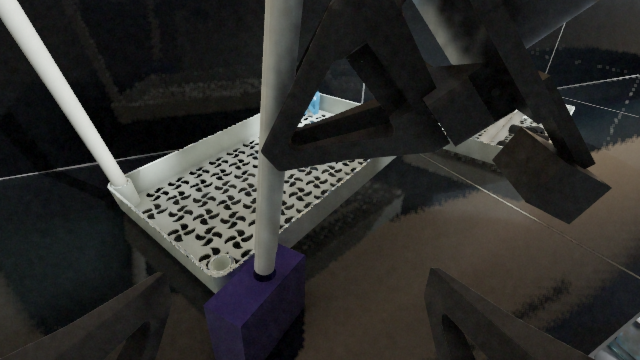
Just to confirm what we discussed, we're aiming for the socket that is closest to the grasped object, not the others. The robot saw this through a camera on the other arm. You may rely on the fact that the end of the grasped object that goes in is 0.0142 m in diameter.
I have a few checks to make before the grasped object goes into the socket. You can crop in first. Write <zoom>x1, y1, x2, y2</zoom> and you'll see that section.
<zoom>210, 200, 330, 320</zoom>
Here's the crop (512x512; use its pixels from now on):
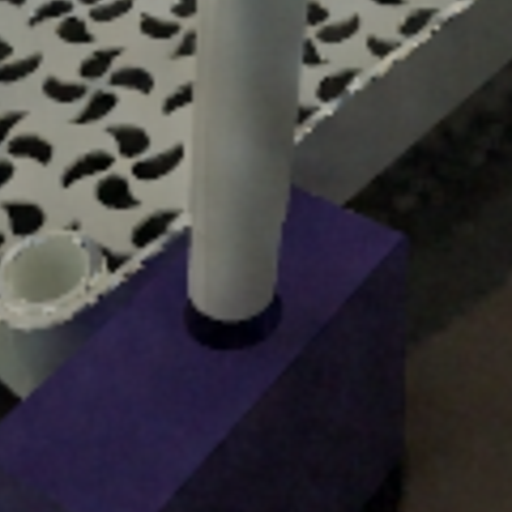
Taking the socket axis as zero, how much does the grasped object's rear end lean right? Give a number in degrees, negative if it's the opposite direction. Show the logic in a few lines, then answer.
Bottom at [231, 292]
30 mm back along its center line: [242, 140]
If it were straight, that would be at [219, 137]
The difference has a component of 22.7 px right
At about 7.27 px/mm, that's 22.7 / 7.27 = 3.1 mm
Its rear end leans asin(3.1 / 30) = 6° that way, so its bottom points left
Answer: +6
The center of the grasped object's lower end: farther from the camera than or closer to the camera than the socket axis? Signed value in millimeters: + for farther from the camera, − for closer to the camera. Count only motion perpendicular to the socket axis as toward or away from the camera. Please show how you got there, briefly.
Bottom at [231, 292], socket at [233, 312]
Gap along the axis ≈ 8.1 mm
Pushed straight in, it lands at [234, 330]
Its miss has a component of 18.2 px closer to the camera
Scale that way ≈ 4.85 px/mm
Offset = 18.2 / 4.85 = 3.8 mm
Answer: -3.8
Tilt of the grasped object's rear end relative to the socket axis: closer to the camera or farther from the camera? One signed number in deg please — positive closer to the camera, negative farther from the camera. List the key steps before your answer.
Bottom at [231, 292]
30 mm back along its center line: [242, 140]
If it were straight, that would be at [219, 137]
The difference has a component of 3.6 px closer to the camera
At about 4.58 px/mm, that's 3.6 / 4.58 = 0.8 mm
Its rear end leans asin(0.8 / 30) = 2° that way, so its bottom points farther from the camera
Answer: +2
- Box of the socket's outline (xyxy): [183, 276, 283, 350]
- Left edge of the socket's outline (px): [183, 318]
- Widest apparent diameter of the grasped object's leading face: 86 px
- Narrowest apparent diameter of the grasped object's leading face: 63 px
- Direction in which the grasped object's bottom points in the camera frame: [-0.14, 0.85, 0.50]
